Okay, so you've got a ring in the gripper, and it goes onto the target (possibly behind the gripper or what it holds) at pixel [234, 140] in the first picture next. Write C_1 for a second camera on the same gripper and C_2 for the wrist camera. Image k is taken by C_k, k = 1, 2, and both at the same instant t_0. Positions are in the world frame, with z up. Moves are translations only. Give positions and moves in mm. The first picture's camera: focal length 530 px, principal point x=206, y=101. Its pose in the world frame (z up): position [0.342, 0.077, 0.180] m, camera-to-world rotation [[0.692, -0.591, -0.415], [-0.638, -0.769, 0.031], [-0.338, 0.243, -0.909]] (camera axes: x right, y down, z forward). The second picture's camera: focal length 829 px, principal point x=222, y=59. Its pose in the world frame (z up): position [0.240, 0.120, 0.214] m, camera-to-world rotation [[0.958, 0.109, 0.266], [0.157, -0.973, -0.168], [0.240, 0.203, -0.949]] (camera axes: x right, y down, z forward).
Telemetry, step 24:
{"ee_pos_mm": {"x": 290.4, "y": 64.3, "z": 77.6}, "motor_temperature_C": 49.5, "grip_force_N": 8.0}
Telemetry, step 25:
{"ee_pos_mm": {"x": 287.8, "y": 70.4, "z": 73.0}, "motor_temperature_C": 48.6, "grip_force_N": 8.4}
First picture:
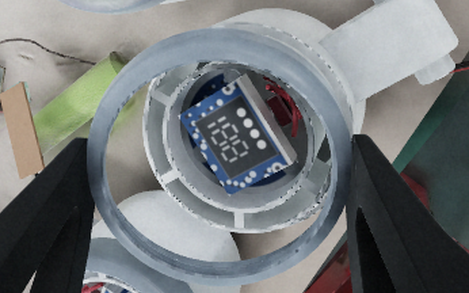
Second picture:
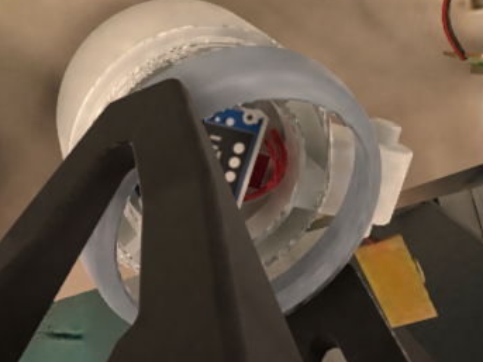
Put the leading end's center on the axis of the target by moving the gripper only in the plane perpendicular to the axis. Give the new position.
{"x": 288.1, "y": 70.2, "z": 73.0}
